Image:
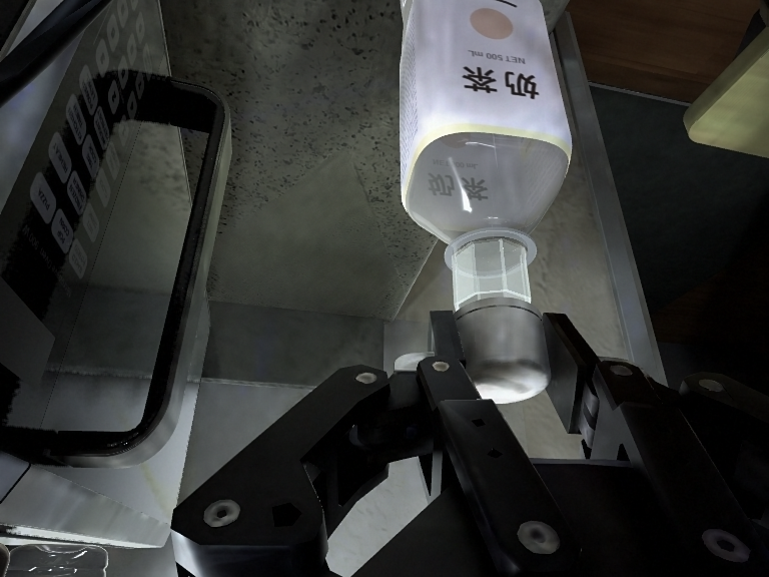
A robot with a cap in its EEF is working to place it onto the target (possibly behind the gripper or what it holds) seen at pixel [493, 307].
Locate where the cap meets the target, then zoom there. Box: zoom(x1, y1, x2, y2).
zoom(390, 230, 570, 410)
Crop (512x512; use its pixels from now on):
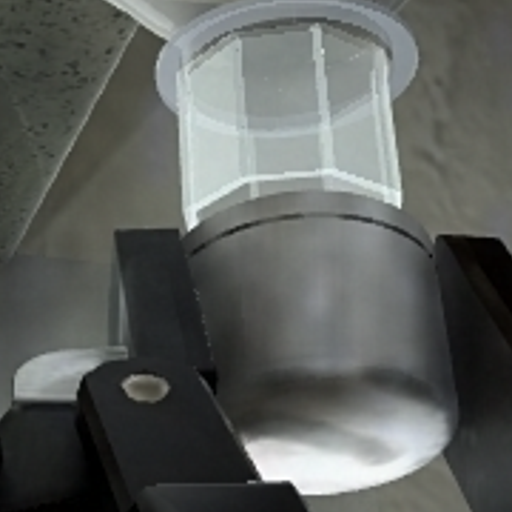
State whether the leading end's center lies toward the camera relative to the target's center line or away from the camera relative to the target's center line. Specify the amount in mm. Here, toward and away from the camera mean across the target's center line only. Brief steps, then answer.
Leading end at (298, 264), target at (294, 221)
Gap along the axis ≈ 4.4 mm
Pushed straight on, it lands at (295, 230)
Its miss has a component of 9.3 px away from the camera
Scale that way ≈ 3.66 px/mm
Offset = 9.3 / 3.66 = 2.5 mm
Final answer: 2.5 mm away
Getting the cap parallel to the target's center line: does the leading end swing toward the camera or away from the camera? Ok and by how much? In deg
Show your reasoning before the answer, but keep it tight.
Leading end at (298, 264)
20 mm back along its center line: (314, 421)
If it were straight, that would be at (314, 430)
The difference has a component of 7.1 px toward the camera
At about 2.84 px/mm, that's 7.1 / 2.84 = 2.5 mm
Its back end leans asin(2.5 / 20) = 7° that way, so its leading end points away from the camera
Final answer: 7 degrees toward
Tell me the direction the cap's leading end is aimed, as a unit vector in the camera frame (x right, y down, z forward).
[0.04, -0.82, 0.58]
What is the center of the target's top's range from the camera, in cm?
17.4 cm
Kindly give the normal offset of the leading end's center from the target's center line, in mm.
2.5
